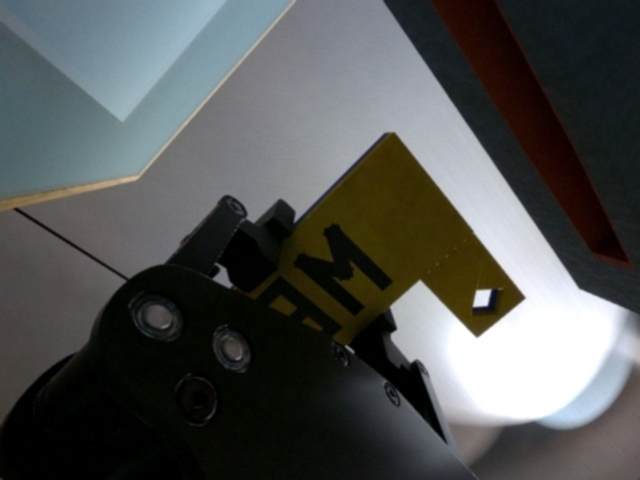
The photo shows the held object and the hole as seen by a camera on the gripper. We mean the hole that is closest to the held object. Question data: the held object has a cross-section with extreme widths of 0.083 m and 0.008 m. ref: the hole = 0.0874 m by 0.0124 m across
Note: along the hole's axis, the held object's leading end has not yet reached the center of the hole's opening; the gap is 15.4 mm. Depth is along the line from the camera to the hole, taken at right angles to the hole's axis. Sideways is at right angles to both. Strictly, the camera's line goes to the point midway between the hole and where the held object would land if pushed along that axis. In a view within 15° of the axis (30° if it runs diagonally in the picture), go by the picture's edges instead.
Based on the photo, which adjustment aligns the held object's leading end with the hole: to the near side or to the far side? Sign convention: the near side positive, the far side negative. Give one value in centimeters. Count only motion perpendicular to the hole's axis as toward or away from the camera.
3.48
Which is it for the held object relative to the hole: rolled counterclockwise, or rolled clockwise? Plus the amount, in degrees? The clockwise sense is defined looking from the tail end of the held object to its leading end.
1° counterclockwise
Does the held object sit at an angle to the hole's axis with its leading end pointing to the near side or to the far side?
Near side
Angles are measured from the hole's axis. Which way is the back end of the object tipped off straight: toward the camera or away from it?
The back end is tipped away from the camera.
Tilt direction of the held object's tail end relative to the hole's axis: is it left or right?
Left
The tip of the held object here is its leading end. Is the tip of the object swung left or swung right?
It's swung right.
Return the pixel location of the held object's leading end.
(463, 223)
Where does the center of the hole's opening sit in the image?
(541, 140)
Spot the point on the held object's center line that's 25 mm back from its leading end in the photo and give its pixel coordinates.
(409, 272)
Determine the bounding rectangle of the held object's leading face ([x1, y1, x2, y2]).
[385, 131, 526, 297]
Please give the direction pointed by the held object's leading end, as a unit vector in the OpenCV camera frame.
[0.71, -0.69, -0.14]
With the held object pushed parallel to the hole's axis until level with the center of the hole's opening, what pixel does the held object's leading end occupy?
(496, 191)
